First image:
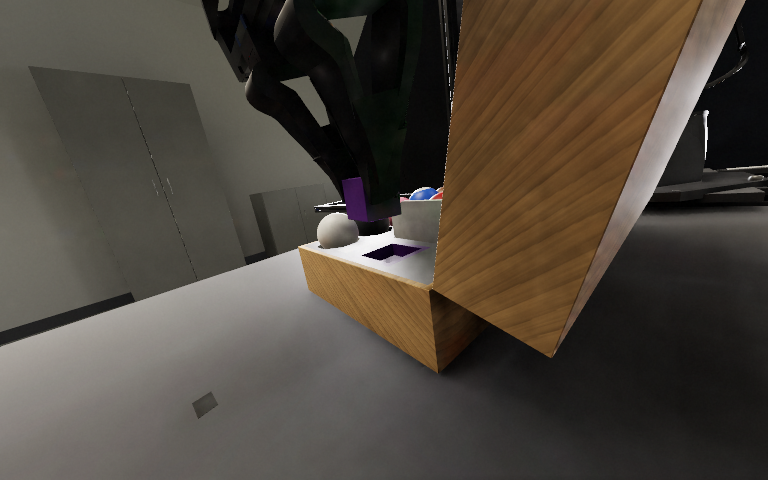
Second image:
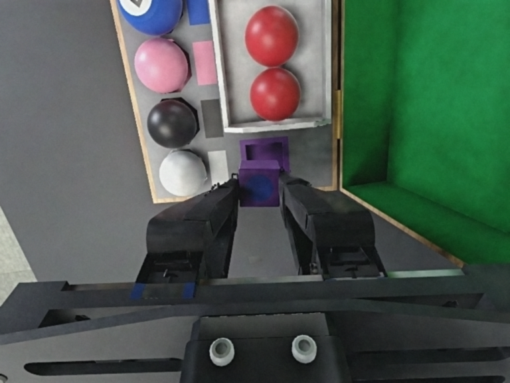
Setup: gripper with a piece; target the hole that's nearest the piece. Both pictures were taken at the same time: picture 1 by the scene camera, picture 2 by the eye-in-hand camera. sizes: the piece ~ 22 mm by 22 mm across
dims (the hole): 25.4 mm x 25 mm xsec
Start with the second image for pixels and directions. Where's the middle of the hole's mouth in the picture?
[265, 162]
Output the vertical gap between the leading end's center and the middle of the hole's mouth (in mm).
21 mm
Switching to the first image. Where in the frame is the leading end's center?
[374, 217]
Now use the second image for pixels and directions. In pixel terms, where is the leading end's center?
[259, 177]
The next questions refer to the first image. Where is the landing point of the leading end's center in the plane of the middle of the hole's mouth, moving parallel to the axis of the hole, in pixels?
[380, 253]
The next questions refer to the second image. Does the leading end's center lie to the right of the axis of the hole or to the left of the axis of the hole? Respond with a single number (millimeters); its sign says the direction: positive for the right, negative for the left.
-4
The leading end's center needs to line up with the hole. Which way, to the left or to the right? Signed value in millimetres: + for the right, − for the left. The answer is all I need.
4
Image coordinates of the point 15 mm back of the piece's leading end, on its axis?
[259, 184]
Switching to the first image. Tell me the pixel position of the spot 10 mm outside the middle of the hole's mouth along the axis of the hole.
[388, 235]
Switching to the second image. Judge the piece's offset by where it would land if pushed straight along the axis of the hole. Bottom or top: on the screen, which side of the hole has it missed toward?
bottom
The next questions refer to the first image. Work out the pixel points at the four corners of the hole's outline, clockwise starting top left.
[360, 255], [392, 243], [422, 248], [388, 263]
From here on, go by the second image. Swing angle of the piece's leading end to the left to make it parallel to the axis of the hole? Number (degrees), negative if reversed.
-1.1
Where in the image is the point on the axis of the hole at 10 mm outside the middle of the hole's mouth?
[265, 165]
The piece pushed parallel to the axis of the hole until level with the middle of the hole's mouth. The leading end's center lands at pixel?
[259, 168]
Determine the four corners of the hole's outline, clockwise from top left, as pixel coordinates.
[245, 144], [283, 142], [284, 178], [247, 180]
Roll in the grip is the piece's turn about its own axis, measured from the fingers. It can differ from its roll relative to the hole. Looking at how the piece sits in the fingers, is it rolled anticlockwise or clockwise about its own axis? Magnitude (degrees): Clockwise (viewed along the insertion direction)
Clockwise, 2.3 deg
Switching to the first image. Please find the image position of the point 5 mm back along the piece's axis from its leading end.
[373, 208]
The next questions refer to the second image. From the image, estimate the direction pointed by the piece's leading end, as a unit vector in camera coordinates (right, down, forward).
[0.01, -0.31, 0.95]
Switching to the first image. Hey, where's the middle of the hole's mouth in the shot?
[390, 252]
